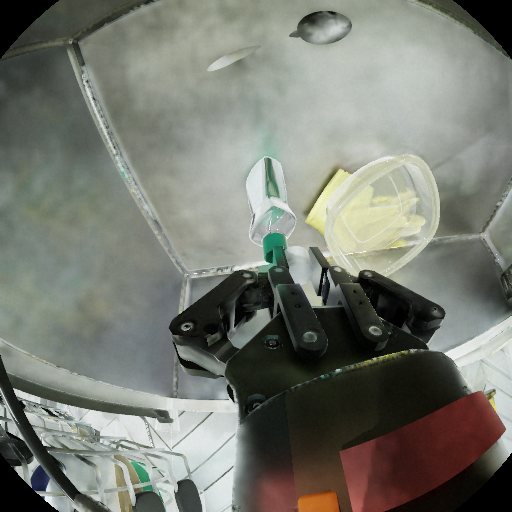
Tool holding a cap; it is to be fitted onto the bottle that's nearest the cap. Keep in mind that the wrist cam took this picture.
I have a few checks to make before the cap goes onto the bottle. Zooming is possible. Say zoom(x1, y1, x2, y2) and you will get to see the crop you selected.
zoom(230, 220, 330, 320)
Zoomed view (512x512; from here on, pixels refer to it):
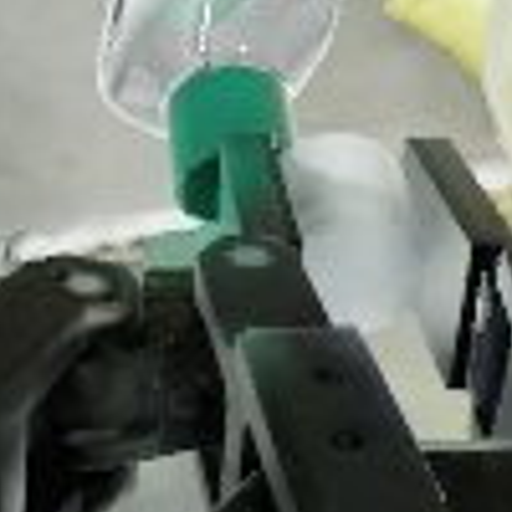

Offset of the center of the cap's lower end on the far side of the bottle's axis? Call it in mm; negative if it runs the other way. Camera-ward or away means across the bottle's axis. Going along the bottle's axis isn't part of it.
-1

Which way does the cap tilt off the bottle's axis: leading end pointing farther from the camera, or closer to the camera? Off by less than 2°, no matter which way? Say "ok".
farther

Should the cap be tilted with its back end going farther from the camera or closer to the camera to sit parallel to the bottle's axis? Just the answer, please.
farther
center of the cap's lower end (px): [330, 195]
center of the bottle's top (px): [239, 188]
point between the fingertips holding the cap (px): [327, 206]
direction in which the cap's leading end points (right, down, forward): [-0.03, -0.63, 0.78]
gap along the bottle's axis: 5 mm
